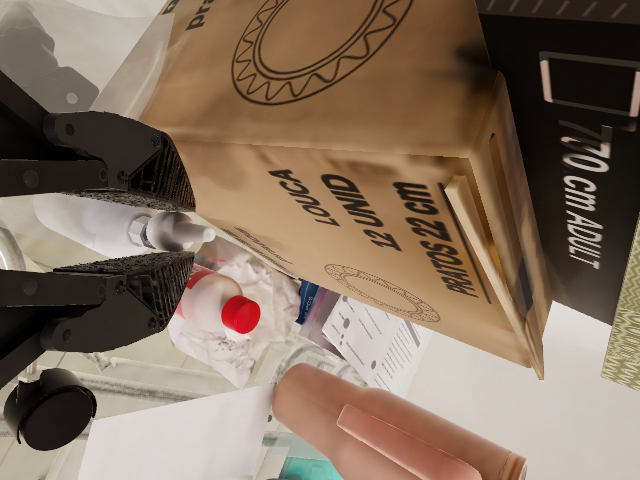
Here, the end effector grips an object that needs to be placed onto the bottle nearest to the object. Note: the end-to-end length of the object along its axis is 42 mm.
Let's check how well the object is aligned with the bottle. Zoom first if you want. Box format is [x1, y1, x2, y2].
[140, 150, 280, 290]
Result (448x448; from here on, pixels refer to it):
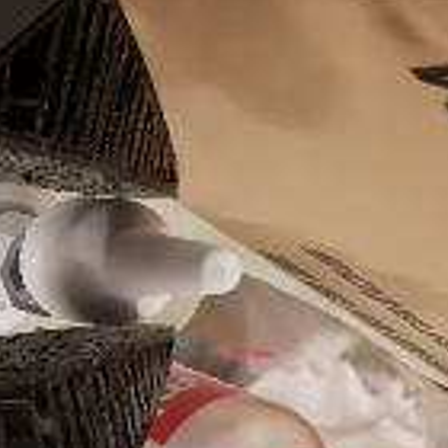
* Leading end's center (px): [81, 259]
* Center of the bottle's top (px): [46, 270]
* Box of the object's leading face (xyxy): [17, 196, 140, 322]
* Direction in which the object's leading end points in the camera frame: [-0.72, -0.05, 0.70]
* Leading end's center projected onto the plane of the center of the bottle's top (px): [75, 257]
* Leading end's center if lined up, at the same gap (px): [52, 272]
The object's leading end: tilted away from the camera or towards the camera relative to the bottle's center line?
Away
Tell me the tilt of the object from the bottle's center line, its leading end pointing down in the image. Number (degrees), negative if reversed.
6.2
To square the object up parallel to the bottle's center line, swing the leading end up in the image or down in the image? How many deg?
Up, 6.2°
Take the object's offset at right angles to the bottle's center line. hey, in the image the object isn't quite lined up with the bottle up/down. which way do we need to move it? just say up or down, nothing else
down
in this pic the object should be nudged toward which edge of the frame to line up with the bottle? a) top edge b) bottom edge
b
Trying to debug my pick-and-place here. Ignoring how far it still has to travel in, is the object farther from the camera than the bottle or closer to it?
Farther
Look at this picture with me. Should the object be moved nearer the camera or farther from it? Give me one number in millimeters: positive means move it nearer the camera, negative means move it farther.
+3.7 mm
